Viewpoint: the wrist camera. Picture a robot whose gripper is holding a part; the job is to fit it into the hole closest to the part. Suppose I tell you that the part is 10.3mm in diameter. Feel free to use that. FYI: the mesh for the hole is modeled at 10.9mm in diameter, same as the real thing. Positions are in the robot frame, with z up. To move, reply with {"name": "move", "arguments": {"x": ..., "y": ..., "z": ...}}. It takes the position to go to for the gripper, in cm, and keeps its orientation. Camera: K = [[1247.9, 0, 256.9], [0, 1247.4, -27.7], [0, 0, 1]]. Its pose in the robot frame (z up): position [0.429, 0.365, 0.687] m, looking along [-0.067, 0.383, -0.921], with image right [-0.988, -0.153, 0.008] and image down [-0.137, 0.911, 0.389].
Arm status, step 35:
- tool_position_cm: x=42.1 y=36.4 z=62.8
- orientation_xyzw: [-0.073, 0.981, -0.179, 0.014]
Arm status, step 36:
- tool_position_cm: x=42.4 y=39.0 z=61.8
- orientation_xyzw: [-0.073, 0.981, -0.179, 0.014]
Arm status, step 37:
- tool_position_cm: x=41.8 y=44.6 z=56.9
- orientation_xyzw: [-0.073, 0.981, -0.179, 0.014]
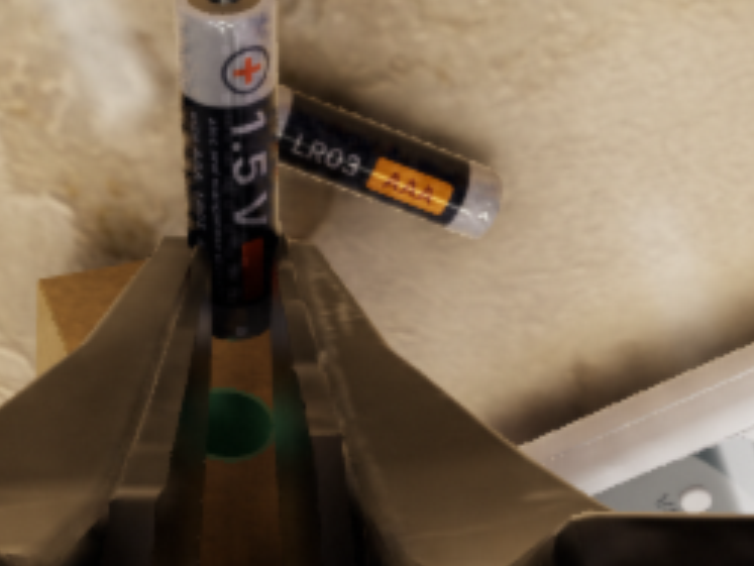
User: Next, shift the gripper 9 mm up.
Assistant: {"name": "move", "arguments": {"x": 41.8, "y": 44.6, "z": 57.8}}

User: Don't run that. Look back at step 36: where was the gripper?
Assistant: x=42.4 y=39.0 z=61.8

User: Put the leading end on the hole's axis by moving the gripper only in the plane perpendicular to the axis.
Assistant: {"name": "move", "arguments": {"x": 41.8, "y": 44.6, "z": 56.9}}
